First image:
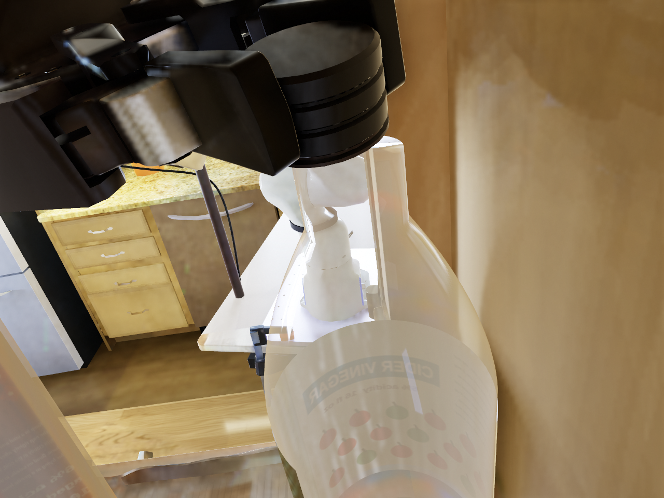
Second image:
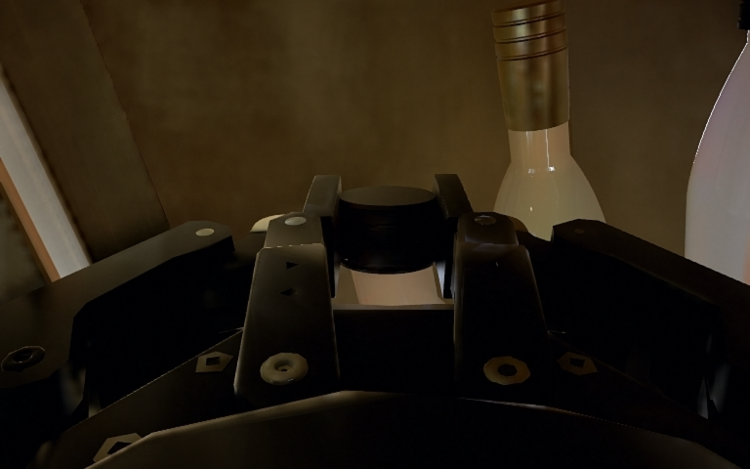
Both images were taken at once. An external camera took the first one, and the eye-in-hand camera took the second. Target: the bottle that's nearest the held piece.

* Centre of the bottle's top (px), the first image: (346, 152)
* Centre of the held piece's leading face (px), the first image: (323, 130)
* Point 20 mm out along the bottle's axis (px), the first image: (333, 55)
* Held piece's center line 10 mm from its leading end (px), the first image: (314, 88)
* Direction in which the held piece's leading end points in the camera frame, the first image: [0.18, 0.71, 0.68]
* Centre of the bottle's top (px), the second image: (389, 259)
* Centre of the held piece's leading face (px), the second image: (387, 257)
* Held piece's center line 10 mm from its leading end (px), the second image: (387, 224)
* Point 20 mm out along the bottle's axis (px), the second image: (376, 200)
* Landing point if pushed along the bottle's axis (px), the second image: (389, 270)
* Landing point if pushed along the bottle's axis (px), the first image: (326, 148)

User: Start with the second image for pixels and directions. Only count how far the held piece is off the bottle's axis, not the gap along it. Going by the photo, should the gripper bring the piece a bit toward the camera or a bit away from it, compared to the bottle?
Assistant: A bit away from the camera, 7 mm.

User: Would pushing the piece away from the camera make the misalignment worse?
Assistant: No

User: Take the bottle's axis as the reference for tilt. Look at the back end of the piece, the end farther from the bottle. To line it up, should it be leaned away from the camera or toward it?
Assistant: Toward it

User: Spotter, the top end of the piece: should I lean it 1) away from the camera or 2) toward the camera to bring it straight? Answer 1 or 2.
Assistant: 2

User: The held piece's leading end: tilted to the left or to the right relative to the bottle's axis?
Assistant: Left

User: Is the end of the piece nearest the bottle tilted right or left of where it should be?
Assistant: left

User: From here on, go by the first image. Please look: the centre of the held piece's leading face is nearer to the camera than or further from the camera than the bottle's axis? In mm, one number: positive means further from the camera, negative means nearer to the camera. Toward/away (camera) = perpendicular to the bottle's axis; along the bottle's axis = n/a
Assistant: 5

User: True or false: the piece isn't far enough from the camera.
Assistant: False
